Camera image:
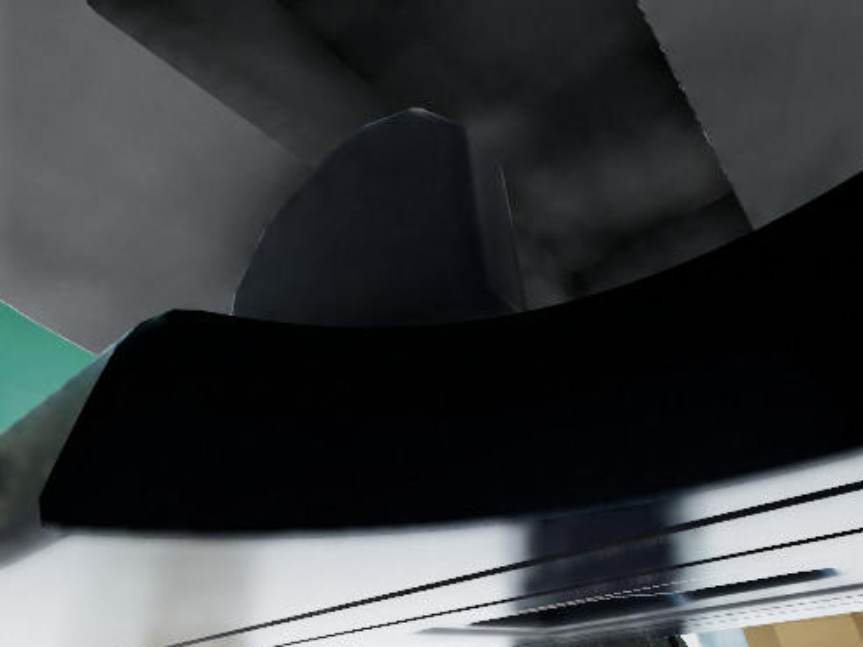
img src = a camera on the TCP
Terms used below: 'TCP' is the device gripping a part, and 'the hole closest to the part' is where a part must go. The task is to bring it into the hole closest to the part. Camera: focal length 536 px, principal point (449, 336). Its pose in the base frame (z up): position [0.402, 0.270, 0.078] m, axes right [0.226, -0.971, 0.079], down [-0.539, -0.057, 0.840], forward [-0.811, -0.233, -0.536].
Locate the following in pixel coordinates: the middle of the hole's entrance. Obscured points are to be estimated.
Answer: (554, 198)

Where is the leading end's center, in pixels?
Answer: (553, 322)

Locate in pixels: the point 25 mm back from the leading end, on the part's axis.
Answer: (609, 560)

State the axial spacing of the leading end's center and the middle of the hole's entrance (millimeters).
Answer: 2.5 mm

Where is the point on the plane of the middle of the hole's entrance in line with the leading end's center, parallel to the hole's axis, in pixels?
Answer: (549, 304)

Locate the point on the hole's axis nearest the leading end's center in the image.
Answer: (559, 218)

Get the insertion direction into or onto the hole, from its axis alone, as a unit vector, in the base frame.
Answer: [0.00, 0.00, -1.00]

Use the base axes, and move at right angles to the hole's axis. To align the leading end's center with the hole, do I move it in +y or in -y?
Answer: +y

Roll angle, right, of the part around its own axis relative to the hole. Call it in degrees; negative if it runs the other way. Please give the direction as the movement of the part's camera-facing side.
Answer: 1

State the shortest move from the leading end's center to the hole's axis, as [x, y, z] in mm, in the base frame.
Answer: [15.2, 5.8, 0.0]

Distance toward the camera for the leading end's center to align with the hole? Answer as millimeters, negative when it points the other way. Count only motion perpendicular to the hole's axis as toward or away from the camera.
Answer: 16.0

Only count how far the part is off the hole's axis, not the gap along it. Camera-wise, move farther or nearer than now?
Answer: Nearer

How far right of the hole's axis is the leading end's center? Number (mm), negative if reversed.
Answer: -2.8

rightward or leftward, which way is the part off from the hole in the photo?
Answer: leftward

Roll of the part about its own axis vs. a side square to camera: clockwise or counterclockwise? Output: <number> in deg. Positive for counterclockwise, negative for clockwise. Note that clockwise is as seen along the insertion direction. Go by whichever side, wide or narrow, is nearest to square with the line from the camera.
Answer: 23

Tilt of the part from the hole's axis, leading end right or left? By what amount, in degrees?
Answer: left, 1 degree

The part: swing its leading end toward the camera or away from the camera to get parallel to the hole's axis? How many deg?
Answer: toward, 1 degree

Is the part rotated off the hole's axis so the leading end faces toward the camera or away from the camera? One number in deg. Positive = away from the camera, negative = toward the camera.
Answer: 1

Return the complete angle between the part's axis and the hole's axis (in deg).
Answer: 1 degree
